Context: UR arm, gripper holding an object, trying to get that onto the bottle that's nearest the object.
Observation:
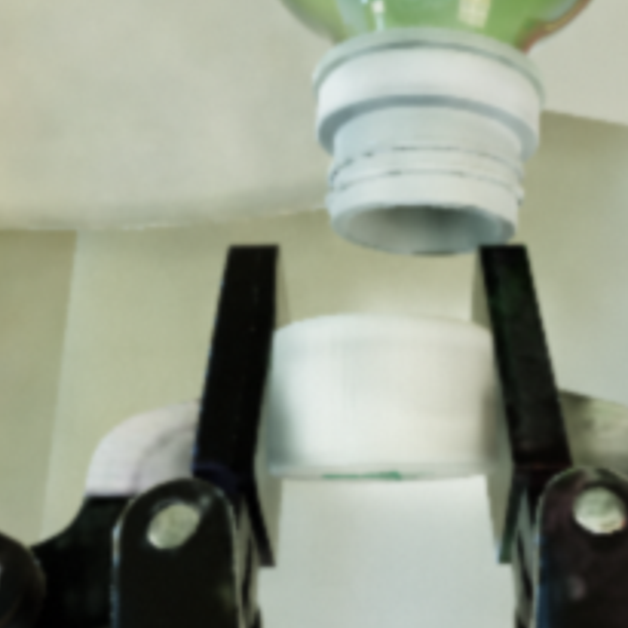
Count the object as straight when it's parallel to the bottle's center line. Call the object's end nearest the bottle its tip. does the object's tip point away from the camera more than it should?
yes

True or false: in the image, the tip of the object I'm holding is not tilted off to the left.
False

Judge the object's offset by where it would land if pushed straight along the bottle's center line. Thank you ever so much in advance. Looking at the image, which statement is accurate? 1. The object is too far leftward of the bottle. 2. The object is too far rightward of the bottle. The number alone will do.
1

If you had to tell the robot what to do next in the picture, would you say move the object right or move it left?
I'd say move it right.

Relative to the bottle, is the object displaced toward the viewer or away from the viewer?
Toward the viewer

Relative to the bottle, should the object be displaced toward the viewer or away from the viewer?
Away from the viewer

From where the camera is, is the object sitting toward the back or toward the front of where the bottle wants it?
front
